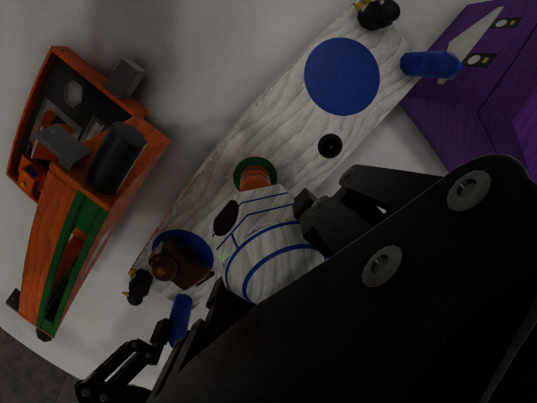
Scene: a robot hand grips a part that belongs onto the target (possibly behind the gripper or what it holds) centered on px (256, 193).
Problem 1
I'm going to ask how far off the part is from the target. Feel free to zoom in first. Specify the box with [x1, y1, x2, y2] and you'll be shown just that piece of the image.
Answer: [160, 150, 350, 340]
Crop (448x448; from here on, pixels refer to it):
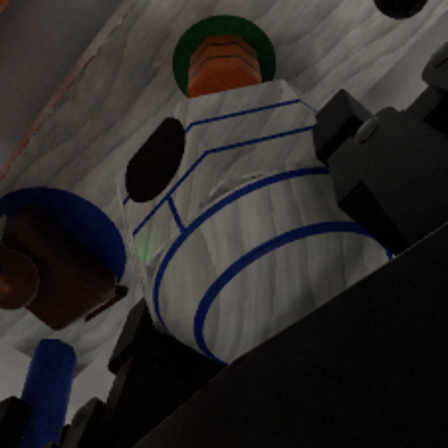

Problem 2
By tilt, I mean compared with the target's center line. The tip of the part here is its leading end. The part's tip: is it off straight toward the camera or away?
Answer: Toward, by 10°.

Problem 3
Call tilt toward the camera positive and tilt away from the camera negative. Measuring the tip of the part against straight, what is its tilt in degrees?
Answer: +10°

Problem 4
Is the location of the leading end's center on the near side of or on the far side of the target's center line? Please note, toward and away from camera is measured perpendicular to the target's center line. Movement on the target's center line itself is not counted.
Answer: far side

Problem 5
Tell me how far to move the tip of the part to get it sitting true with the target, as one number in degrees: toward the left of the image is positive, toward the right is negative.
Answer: -17°

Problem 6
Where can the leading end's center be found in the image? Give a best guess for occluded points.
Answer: [235, 186]

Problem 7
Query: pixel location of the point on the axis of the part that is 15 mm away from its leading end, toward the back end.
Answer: [269, 249]

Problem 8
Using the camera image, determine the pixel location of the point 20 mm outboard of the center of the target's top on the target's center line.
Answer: [229, 149]

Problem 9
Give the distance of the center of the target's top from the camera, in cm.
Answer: 12.8 cm

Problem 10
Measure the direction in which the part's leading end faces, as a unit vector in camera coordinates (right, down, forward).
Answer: [-0.35, -0.55, 0.76]

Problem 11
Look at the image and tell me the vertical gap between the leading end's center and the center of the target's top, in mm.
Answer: 28.1

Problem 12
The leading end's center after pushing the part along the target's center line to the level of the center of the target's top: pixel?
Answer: [231, 113]

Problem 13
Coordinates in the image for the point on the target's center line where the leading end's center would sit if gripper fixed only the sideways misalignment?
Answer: [230, 173]
